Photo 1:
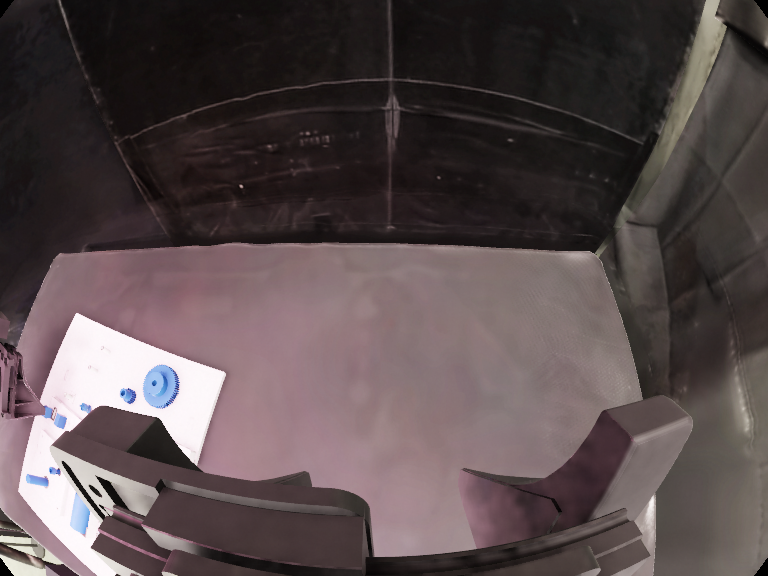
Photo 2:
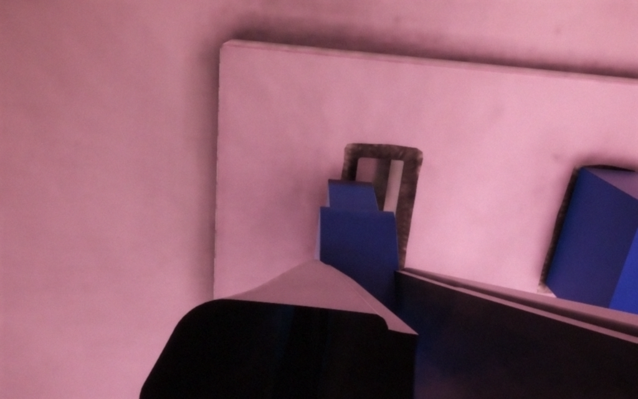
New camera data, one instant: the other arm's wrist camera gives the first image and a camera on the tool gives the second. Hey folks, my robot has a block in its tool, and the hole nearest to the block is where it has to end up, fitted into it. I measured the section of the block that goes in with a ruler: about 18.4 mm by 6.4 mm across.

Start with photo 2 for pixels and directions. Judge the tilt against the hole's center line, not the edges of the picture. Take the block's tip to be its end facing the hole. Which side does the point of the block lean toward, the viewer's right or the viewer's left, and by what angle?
The viewer's right, 4°

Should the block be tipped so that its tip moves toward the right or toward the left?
Its tip should move toward the left.

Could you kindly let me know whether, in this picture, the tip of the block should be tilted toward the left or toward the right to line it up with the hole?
The tip should be tilted toward the left.

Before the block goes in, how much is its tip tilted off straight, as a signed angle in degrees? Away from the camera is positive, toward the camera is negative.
-7°

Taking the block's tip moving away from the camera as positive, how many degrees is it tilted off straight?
-7°

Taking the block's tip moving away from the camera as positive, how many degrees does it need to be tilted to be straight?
7°

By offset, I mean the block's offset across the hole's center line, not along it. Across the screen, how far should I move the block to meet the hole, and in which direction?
5.3 mm to the right

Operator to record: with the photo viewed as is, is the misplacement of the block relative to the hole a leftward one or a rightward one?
Leftward

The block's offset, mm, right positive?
-5.3 mm

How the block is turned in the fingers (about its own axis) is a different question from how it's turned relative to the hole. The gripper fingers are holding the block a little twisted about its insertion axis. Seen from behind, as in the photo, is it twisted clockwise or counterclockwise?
Counterclockwise
